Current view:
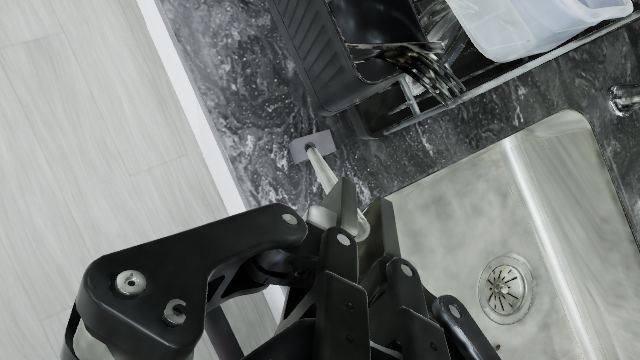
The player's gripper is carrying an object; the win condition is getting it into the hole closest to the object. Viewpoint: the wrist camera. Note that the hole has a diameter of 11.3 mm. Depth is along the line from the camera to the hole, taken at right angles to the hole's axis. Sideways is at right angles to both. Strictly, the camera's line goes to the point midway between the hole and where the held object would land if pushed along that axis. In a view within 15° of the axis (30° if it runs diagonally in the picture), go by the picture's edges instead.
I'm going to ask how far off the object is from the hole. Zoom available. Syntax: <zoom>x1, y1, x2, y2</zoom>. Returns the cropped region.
<zoom>260, 100, 360, 200</zoom>
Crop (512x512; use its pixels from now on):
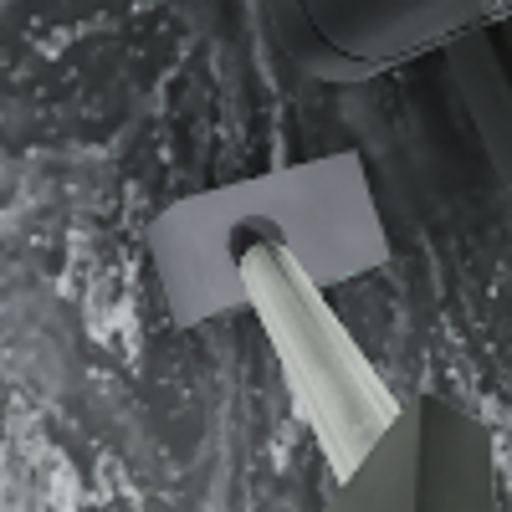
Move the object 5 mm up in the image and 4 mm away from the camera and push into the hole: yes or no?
No. Swing the object's back end 9° up in the image and 18° away from the camera, pivoting on its leading end. Then make that move, and guide it straight in.
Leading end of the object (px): [267, 268]
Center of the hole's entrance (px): [257, 244]
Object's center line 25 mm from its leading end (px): [280, 289]
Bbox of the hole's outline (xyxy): [228, 214, 286, 274]
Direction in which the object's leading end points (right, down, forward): [-0.10, -0.21, 0.97]
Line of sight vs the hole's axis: 18°
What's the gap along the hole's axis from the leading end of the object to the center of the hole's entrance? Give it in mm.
Can't tell exactly from this far: about 5 to 41 mm. A closer look would settle it.
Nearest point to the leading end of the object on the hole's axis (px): [273, 234]
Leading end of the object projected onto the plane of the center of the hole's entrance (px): [251, 277]
